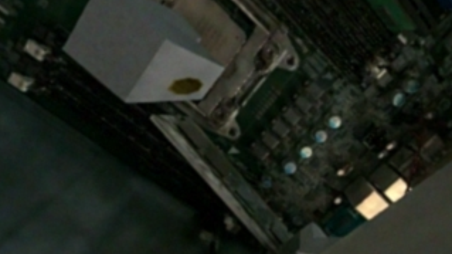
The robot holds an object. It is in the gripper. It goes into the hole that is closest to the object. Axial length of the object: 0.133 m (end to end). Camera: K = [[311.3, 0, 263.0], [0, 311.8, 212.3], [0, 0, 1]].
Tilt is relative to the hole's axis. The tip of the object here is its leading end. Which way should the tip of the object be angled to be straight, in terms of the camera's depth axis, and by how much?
Toward the camera, 5°
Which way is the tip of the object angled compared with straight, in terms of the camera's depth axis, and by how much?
Away from the camera, 5°
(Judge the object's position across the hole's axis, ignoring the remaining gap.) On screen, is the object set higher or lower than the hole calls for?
lower
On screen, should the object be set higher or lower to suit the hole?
higher
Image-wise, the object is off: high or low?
Low
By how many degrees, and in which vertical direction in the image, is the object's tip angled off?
8° up
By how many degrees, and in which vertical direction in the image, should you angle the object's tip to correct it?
8° down
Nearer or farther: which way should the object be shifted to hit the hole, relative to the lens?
Farther
